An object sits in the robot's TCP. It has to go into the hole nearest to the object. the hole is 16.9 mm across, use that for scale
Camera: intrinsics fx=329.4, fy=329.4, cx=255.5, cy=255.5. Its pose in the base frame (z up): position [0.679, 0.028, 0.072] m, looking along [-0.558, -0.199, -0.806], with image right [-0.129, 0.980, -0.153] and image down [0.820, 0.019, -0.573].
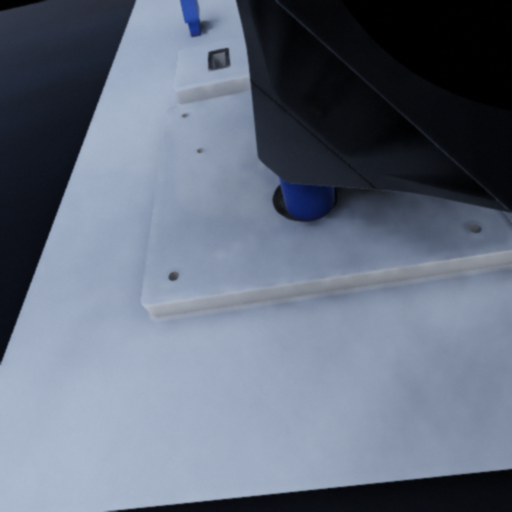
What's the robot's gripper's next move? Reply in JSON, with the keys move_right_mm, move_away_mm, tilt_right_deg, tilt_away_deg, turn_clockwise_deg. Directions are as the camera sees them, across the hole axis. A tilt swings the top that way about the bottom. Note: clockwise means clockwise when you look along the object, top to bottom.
{"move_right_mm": -1.6, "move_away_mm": 4.0, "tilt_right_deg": 4, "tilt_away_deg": 4, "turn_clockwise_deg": 0}
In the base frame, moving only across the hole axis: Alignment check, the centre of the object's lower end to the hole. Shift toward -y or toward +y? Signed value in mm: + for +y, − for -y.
-2
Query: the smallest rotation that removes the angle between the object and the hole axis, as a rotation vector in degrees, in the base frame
[-4, -4, 0]
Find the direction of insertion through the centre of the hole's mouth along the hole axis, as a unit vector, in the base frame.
[0.00, 0.00, -1.00]
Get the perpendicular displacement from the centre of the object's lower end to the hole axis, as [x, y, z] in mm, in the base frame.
[-3.9, -1.9, 0.0]
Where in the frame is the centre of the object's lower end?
[309, 202]
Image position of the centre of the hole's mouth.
[304, 197]
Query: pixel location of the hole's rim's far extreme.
[304, 179]
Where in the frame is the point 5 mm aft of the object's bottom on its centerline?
[308, 192]
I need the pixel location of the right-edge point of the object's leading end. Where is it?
[334, 199]
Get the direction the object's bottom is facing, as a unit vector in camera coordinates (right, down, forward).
[0.23, 0.52, 0.83]
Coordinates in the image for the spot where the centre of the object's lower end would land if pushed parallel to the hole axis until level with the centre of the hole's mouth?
[309, 205]
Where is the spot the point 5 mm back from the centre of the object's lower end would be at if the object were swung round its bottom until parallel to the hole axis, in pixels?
[309, 191]
